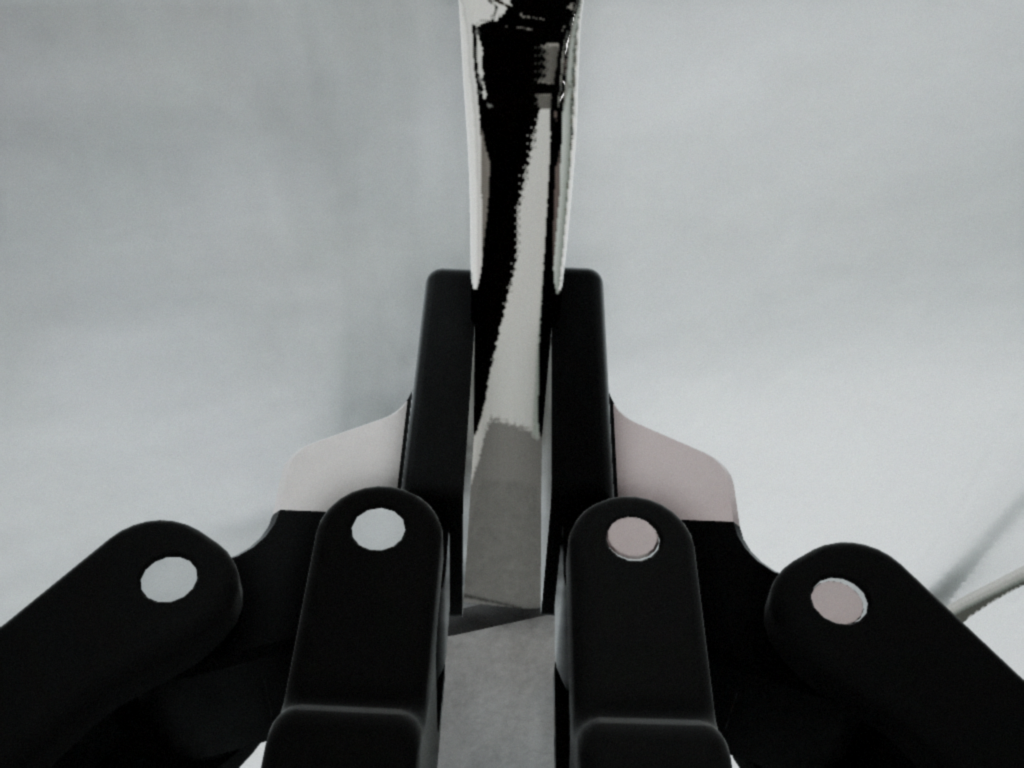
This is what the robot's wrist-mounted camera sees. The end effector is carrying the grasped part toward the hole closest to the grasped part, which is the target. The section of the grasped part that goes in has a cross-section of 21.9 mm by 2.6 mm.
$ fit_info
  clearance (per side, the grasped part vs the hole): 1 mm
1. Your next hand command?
Tilt the grasped part's back end 7.5° left and 4.7° farther from the camera, pivoting on its leading end. Turn it 16.7° counterclockwise, as seen from its back end. Move the grasped part 2.0 mm right and 1.0 mm closer to the camera. Then slide it straight in.
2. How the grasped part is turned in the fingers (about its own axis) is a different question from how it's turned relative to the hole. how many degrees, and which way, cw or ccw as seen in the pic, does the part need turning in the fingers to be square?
4.9° ccw
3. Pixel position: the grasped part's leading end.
(490, 601)
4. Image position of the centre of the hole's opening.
(505, 611)
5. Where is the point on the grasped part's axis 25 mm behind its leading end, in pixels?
(492, 523)
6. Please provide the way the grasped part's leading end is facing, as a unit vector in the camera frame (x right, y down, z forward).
[-0.03, 0.60, 0.80]
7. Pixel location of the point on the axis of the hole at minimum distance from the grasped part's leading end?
(503, 603)
